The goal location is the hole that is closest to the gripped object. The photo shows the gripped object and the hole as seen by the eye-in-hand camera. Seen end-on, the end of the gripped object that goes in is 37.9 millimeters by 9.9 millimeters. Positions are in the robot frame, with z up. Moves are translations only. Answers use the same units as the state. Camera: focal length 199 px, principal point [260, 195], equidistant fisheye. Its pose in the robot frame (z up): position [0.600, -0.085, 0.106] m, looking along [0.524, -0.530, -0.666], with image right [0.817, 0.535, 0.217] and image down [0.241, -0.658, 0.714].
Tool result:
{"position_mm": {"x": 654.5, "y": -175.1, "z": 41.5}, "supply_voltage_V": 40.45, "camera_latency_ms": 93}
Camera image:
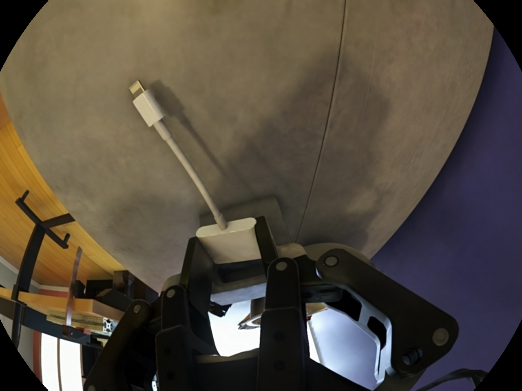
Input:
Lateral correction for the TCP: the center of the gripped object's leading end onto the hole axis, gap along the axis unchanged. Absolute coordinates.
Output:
{"x": 655.9, "y": -173.8, "z": 48.6}

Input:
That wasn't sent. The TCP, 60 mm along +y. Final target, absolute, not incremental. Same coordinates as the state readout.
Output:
{"x": 654.5, "y": -115.1, "z": 41.5}
